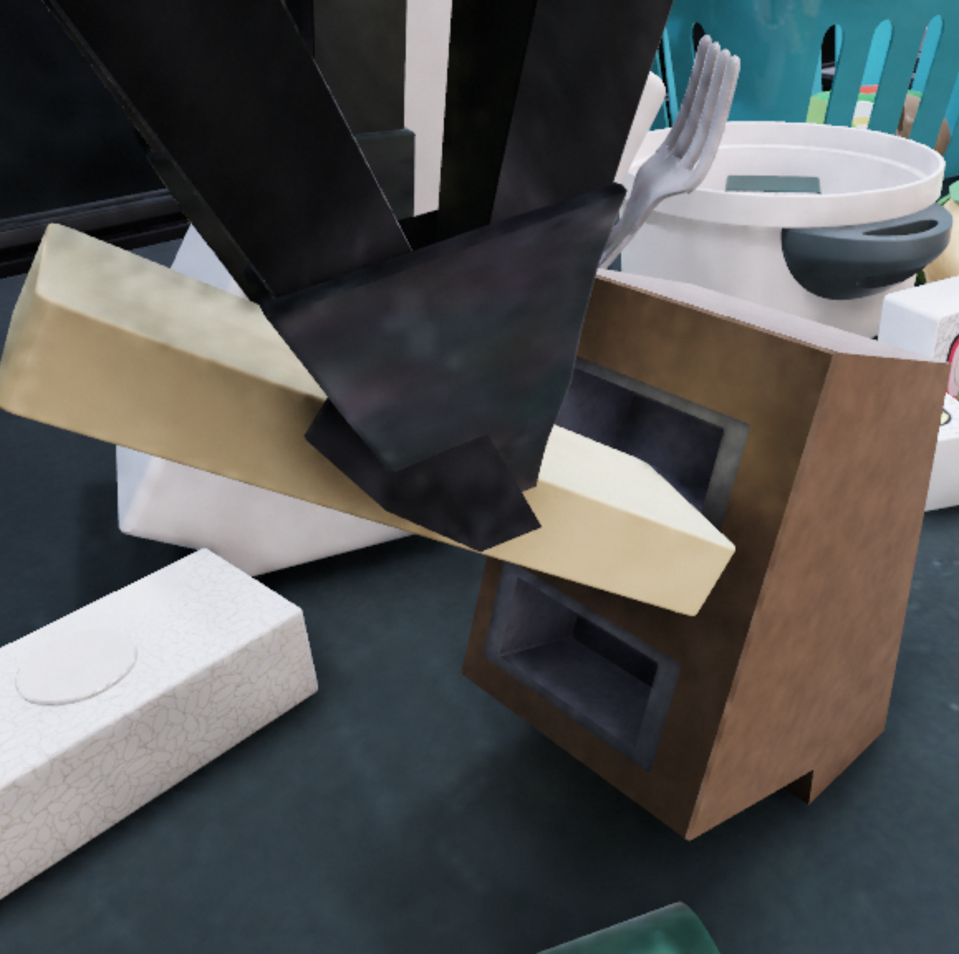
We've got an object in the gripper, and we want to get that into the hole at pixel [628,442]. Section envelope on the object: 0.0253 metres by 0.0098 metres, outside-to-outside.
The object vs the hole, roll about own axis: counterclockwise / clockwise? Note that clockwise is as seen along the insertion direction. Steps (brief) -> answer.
Across its leading end, its midline runs from x=653, y=566 to x=690, y=503
Matched to the hole, that would run from x=655, y=569 to x=687, y=501
So it's rolled about 8° clockwise
Answer: Clockwise

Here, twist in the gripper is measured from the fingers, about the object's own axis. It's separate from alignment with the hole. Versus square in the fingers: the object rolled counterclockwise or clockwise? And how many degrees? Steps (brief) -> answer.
Across its leading end, its midline runs from x=653, y=566 to x=690, y=503
Square in the fingers, that would run from x=653, y=566 to x=690, y=502
So it's rolled about 0°
Answer: 0 degrees

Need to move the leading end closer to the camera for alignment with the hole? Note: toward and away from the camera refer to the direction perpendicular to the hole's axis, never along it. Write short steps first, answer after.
Leading end at x=671, y=535, hole at x=628, y=442
Gap along the axis ≈ 7.8 mm
Pushed straight in, it lands at x=706, y=529
Its miss has a component of 68.6 px closer to the camera
Scale that way ≈ 5.73 px/mm
Offset = 68.6 / 5.73 = 12.0 mm
Answer: No

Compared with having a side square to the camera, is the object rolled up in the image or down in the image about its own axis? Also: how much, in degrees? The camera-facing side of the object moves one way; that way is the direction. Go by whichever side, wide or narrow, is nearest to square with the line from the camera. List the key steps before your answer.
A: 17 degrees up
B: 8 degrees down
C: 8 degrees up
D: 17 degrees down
Across its leading end, its midline runs from x=653, y=566 to x=690, y=503
Square to the camera, that would run from x=658, y=571 to x=684, y=499
So it's rolled about 17° down in the image
Answer: D

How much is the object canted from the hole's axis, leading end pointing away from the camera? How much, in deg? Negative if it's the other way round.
-12

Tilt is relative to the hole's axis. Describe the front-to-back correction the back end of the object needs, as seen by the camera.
Leaning toward the camera

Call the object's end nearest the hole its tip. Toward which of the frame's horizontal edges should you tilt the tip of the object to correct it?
Toward the top edge

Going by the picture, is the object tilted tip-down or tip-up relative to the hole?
tip-down

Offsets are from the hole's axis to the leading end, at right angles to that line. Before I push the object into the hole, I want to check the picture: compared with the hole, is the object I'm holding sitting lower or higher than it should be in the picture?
lower

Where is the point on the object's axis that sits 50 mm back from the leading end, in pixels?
x=302, y=403

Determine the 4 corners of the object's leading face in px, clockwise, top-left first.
x=646, y=461, x=741, y=551, x=700, y=619, x=612, y=521

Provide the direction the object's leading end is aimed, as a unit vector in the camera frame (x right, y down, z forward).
[0.77, 0.30, 0.57]

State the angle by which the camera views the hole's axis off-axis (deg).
39 degrees
